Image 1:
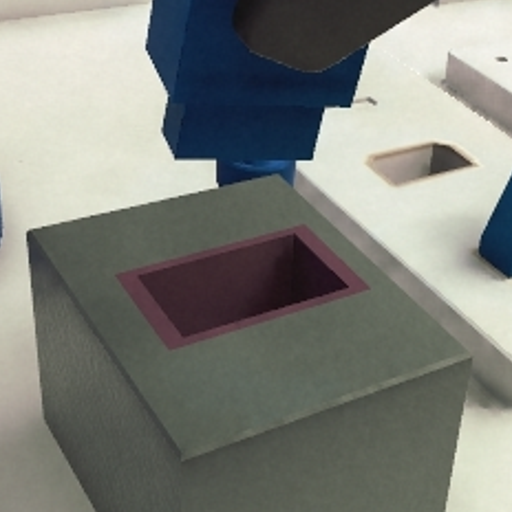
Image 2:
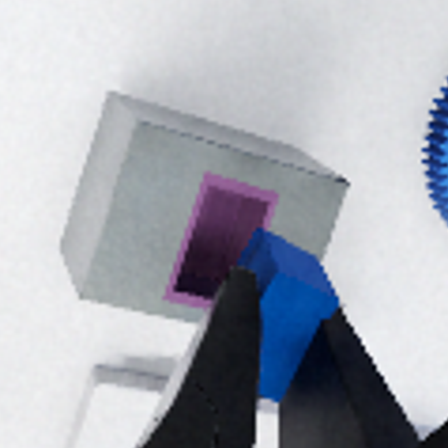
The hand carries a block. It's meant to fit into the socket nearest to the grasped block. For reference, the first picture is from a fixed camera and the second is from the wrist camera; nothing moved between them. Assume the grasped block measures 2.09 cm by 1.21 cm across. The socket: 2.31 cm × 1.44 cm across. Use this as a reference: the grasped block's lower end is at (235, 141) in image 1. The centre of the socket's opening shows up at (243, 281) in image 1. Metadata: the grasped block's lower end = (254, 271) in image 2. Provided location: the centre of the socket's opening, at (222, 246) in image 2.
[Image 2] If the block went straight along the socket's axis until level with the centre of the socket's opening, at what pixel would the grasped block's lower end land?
(223, 237)

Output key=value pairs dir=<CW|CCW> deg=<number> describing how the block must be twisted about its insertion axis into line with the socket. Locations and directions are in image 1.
dir=CCW deg=8

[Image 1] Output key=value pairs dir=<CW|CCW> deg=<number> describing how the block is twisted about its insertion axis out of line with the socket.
dir=CW deg=8

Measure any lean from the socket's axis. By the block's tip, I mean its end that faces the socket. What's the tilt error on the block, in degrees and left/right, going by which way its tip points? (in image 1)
10° left

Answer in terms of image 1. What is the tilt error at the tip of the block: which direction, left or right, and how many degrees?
Left, 10°

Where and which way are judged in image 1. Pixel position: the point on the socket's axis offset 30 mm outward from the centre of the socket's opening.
(250, 63)

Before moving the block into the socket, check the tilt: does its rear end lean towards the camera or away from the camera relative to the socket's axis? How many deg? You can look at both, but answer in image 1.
3° towards

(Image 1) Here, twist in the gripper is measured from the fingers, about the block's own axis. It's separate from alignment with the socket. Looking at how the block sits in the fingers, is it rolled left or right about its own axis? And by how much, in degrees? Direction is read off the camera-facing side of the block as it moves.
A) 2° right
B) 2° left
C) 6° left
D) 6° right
C

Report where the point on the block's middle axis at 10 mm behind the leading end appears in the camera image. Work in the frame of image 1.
(252, 65)

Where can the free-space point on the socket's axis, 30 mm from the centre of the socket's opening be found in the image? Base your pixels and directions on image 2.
(268, 299)

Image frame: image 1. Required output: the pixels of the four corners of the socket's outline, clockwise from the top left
(134, 274), (294, 233), (350, 288), (183, 337)

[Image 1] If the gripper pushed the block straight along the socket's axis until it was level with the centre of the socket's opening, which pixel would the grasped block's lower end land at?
(231, 286)

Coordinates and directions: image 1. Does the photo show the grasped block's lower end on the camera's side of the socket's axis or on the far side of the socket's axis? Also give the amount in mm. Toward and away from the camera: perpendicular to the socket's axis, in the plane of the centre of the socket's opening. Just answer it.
1.2 mm to the camera's side

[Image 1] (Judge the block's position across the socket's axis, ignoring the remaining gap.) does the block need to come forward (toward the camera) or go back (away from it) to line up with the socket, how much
back, 1.2 mm

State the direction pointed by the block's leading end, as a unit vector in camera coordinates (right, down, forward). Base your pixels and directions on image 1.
[-0.27, 0.80, 0.54]

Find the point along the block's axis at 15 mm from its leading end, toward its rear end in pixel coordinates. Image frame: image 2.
(266, 308)

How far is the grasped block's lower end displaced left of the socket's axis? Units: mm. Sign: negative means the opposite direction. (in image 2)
-0.3
